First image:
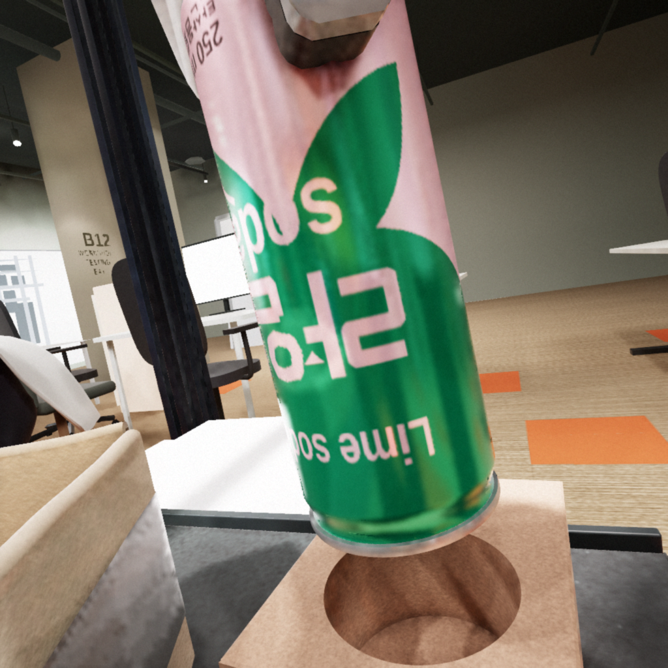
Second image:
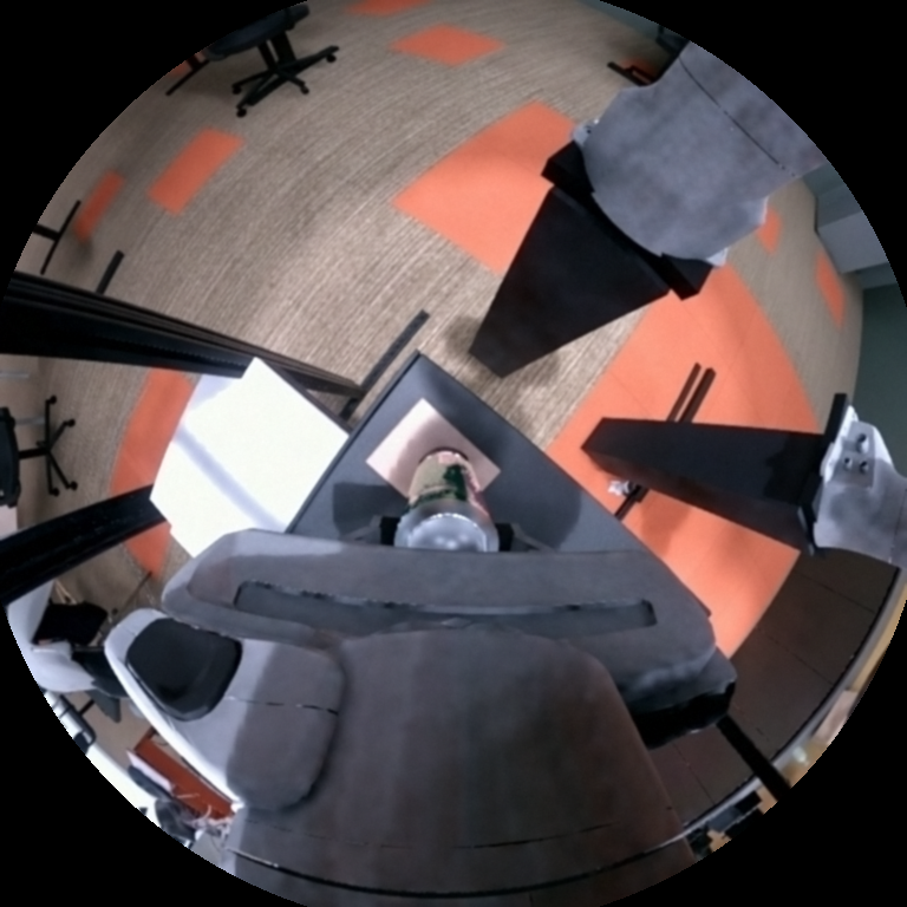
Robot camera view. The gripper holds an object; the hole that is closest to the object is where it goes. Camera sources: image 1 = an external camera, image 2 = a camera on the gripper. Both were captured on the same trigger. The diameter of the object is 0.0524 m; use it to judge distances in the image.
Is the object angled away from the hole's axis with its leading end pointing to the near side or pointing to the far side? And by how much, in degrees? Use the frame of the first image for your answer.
far side, 1°
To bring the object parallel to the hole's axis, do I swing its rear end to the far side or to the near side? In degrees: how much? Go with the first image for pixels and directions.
far side, 1°
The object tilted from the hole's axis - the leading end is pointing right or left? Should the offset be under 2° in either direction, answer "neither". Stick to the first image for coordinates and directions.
right
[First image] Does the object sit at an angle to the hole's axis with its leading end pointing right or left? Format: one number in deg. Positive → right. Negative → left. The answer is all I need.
3
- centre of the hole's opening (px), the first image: [417, 581]
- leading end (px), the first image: [402, 496]
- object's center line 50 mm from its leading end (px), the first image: [361, 321]
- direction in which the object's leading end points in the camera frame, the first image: [0.23, 0.97, 0.12]
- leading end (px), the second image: [444, 480]
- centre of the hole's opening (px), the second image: [444, 475]
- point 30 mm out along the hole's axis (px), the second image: [445, 481]
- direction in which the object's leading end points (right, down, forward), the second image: [-0.03, -0.18, 0.98]
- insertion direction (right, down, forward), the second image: [-0.04, -0.12, 0.99]
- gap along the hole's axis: 25.4 mm
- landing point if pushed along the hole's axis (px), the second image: [444, 475]
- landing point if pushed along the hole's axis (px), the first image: [415, 580]
